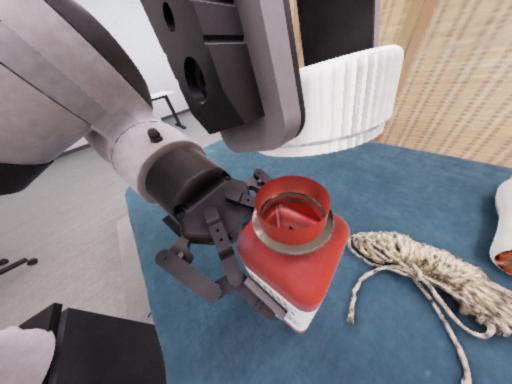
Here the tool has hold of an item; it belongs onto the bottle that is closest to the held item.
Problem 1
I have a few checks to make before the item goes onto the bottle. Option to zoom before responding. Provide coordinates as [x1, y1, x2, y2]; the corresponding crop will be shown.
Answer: [180, 60, 450, 330]
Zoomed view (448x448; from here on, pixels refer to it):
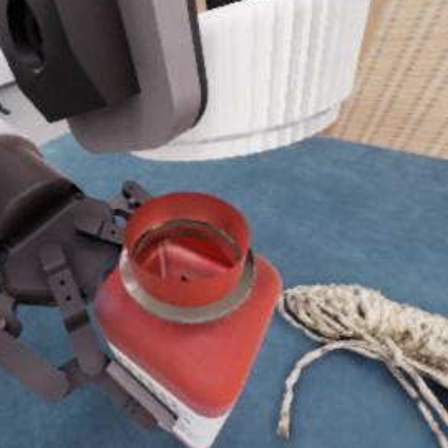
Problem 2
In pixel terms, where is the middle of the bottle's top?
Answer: (183, 256)
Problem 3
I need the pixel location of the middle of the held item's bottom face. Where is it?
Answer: (215, 125)
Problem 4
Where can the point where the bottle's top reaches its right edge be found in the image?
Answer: (256, 261)
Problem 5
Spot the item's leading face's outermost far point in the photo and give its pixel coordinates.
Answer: (213, 106)
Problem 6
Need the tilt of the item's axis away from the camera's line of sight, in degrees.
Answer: 75
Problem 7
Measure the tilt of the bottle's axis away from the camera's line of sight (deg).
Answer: 38
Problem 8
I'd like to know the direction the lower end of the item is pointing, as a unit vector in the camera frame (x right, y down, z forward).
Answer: [0.23, 0.83, 0.51]
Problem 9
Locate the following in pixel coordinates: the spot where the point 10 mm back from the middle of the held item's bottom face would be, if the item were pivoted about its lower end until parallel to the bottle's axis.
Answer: (219, 71)
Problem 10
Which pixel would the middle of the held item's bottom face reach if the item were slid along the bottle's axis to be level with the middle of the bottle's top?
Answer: (205, 254)
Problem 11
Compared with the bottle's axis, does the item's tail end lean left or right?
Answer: left
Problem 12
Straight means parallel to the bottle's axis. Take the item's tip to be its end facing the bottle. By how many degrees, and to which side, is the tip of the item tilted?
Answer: 6° to the right
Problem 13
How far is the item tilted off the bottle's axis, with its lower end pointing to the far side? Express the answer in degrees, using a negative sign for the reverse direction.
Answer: -10
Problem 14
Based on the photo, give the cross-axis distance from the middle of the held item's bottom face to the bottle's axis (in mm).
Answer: 7.1
